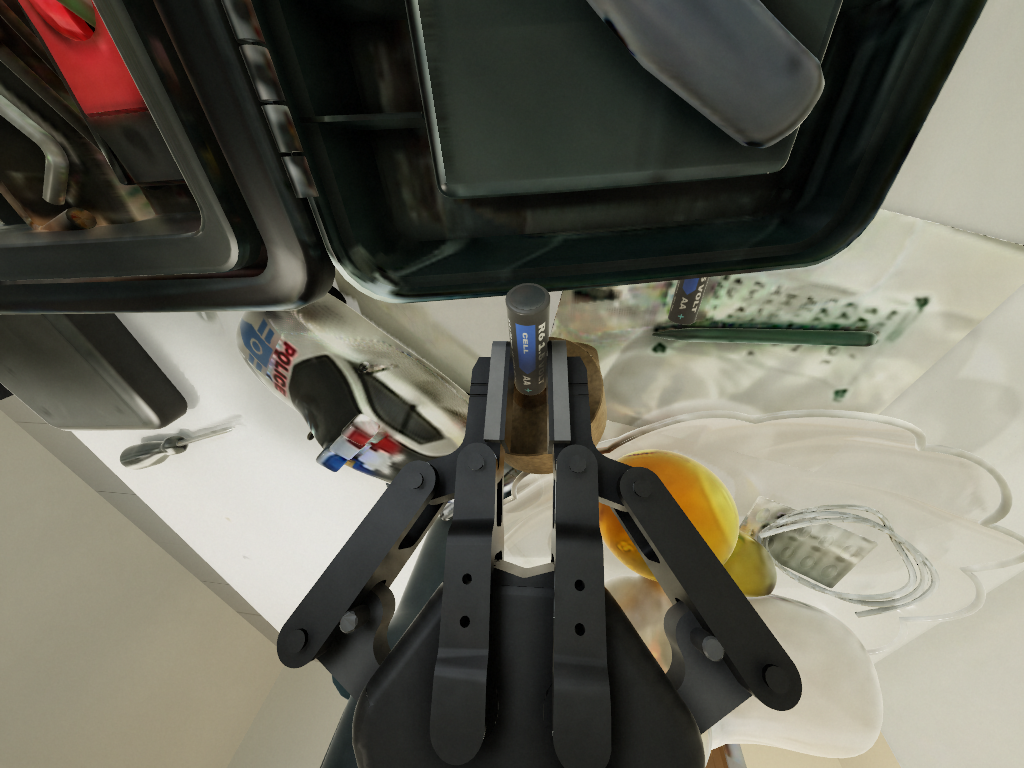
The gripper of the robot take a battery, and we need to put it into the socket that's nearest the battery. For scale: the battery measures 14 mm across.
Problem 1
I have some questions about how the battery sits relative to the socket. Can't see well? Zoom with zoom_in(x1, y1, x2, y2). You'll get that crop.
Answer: zoom_in(430, 280, 610, 460)
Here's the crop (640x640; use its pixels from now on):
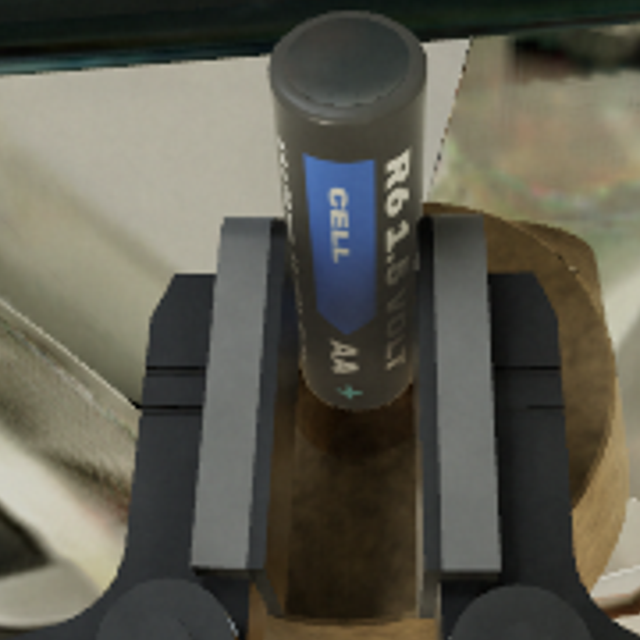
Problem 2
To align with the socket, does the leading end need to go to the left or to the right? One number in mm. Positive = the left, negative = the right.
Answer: 0.7
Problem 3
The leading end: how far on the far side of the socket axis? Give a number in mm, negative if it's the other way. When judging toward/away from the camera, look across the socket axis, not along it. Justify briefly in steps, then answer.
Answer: Leading end at x=358, y=367, socket at x=363, y=389
Gap along the axis ≈ 8.7 mm
Pushed straight in, it lands at x=375, y=403
Its miss has a component of 17.6 px nearer to the camera
Scale that way ≈ 6.42 px/mm
Offset = 17.6 / 6.42 = 2.7 mm
So: -2.7
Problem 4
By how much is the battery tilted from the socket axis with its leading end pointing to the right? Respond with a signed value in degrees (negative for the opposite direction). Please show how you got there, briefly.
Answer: Leading end at x=358, y=367
30 mm back along its center line: x=352, y=206
If it were straight, that would be at x=285, y=213
The difference has a component of 63.5 px to the right
At about 9.89 px/mm, that's 63.5 / 9.89 = 6.4 mm
Its back end leans asin(6.4 / 30) = 12° that way, so its leading end points to the left
So: -12
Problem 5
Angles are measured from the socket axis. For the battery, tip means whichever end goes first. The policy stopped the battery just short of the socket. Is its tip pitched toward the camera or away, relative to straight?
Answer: Its tip is pitched away from the camera.
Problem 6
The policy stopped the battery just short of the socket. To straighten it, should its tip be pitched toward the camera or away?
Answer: Its tip should be pitched toward the camera.
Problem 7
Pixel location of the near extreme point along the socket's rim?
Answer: x=391, y=449
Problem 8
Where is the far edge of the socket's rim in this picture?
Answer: x=336, y=334
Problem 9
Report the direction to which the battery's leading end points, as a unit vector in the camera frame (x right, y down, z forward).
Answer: [0.07, 0.54, 0.84]
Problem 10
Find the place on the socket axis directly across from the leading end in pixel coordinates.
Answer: x=345, y=353
